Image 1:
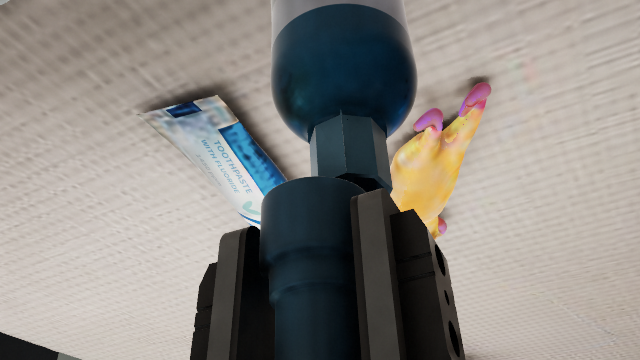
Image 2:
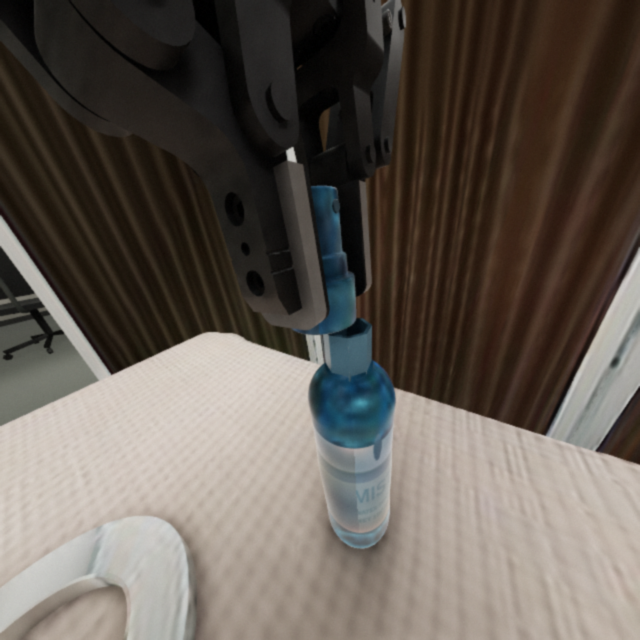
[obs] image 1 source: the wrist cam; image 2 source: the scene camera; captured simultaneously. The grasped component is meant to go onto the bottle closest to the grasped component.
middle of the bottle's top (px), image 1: (352, 195)
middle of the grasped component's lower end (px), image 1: (316, 203)
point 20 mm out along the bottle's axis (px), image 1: (358, 273)
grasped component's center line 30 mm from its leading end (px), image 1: (324, 331)
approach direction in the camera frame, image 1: [-0.04, -0.83, 0.55]
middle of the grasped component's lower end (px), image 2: (322, 321)
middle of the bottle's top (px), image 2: (346, 325)
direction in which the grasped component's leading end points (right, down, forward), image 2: [0.09, 0.92, 0.39]
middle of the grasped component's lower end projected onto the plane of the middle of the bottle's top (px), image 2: (323, 330)
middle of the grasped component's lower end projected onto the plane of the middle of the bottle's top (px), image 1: (315, 189)
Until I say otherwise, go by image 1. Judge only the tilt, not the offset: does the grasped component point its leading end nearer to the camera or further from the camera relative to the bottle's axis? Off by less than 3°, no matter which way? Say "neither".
neither
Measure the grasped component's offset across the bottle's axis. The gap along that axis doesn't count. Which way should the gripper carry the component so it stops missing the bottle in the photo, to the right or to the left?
It should carry it to the right.
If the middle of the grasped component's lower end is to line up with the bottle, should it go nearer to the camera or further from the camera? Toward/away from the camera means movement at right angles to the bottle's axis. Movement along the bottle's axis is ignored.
further
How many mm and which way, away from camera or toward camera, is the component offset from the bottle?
3.3 mm toward the camera.
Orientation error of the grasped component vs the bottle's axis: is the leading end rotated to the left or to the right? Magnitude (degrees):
left, 1°
